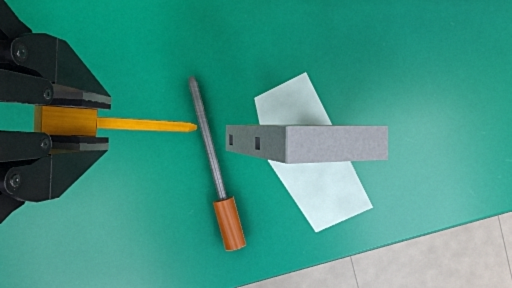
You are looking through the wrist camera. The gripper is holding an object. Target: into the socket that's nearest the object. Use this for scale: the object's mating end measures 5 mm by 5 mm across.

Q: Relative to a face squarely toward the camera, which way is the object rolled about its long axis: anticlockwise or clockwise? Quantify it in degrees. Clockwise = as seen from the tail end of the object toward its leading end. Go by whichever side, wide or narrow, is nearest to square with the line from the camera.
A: Unclear from this view: probably between 28° clockwise and 22° anticlockwise. I'd look again from closer, or from another side.
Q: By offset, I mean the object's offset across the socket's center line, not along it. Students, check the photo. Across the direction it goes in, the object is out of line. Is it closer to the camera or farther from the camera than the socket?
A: Farther
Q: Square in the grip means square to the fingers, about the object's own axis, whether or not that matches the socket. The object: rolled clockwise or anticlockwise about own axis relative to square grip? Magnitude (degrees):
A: Unclear from this view: somewhere between 34° clockwise and 16° anticlockwise. I'd look again from closer, or from another side.
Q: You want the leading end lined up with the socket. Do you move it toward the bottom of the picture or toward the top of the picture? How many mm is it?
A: Down, 7.0 mm
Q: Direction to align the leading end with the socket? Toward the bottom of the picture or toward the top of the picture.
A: Down
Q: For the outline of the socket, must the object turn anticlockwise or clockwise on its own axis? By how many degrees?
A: Hard to tell from this view: somewhere between 15° clockwise and 34° anticlockwise. I'd look again from closer, or from another side.
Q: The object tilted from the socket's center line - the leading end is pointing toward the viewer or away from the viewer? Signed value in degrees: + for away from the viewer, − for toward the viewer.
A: 20
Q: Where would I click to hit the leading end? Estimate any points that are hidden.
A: [195, 127]
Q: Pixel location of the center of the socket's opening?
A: [231, 139]
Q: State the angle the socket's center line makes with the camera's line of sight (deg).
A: 71°
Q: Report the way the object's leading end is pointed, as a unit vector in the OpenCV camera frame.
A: [0.74, 0.01, 0.67]
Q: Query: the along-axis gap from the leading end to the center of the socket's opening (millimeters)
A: 18.1 mm
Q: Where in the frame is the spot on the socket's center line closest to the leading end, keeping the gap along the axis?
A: [198, 140]
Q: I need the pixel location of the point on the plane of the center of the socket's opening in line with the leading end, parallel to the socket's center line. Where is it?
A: [227, 127]
